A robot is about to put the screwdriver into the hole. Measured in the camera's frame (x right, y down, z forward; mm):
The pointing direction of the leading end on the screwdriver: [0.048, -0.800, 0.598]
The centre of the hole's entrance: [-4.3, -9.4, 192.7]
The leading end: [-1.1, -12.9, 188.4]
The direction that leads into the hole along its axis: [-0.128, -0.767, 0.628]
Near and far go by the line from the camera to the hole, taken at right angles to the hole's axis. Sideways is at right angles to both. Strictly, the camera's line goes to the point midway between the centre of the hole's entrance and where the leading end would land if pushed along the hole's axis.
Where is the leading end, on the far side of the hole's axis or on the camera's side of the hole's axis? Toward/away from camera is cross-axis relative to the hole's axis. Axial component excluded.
camera's side

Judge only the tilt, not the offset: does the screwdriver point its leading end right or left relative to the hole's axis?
right

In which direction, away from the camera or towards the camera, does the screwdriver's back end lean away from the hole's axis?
away

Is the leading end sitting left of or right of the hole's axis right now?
right
